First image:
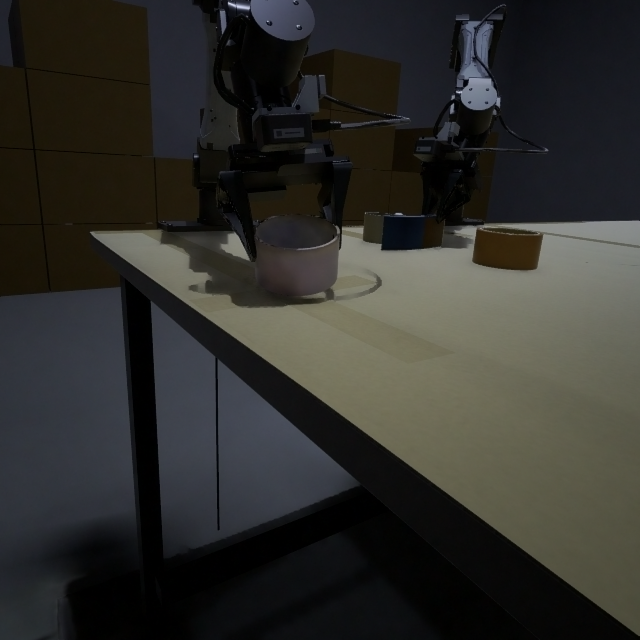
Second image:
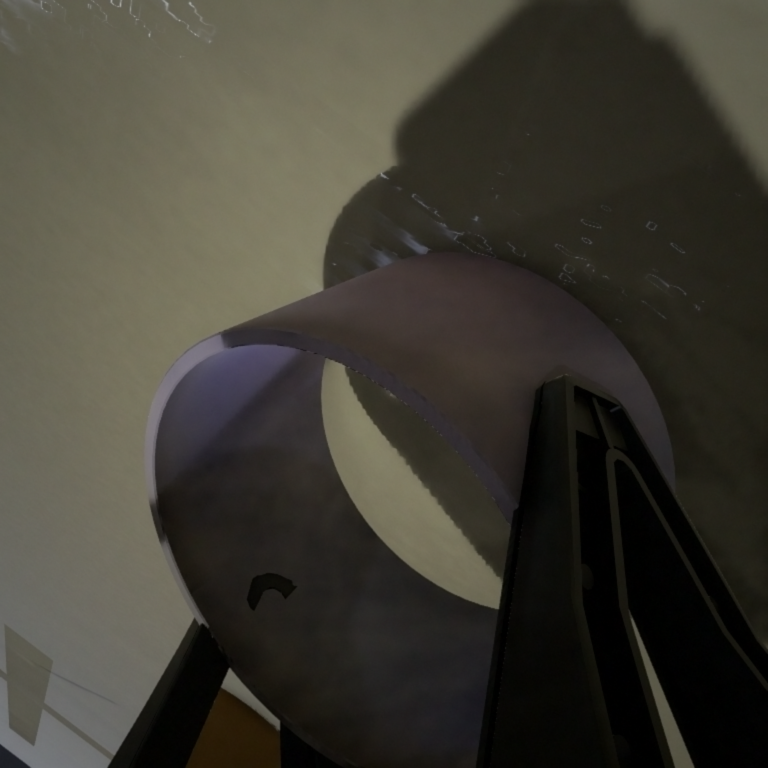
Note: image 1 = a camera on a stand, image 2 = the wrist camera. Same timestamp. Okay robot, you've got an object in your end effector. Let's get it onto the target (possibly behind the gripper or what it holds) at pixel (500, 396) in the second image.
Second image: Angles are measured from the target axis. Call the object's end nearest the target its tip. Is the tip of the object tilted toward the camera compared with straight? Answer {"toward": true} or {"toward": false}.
{"toward": false}

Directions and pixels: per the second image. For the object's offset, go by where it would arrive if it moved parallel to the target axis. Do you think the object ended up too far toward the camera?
No

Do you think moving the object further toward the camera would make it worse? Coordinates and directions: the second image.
No

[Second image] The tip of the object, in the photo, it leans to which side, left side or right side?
right

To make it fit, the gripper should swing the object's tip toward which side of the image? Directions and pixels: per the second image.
Left

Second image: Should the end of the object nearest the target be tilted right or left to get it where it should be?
left
